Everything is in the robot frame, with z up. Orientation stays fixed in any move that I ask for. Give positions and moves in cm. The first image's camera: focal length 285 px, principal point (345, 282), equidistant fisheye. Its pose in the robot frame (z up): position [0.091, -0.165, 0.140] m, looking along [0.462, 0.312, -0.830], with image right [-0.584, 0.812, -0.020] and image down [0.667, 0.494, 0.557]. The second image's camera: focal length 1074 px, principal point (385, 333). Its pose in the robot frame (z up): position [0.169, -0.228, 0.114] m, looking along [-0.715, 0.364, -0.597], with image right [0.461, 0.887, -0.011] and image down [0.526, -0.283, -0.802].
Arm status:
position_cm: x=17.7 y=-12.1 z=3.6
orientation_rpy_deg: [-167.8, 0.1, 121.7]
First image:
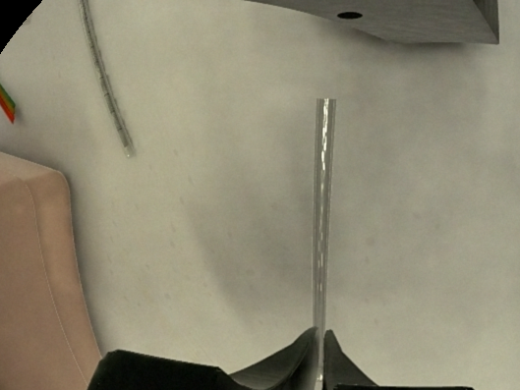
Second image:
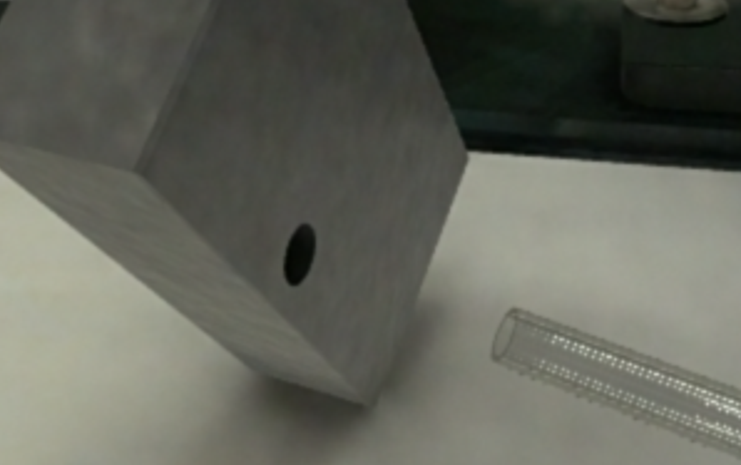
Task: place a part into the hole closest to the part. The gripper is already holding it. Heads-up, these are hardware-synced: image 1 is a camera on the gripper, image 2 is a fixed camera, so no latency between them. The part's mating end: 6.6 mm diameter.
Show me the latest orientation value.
[-167.8, 0.1, 121.7]

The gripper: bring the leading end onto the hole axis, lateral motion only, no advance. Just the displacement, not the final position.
x=-0.5 y=0.6 z=-0.2
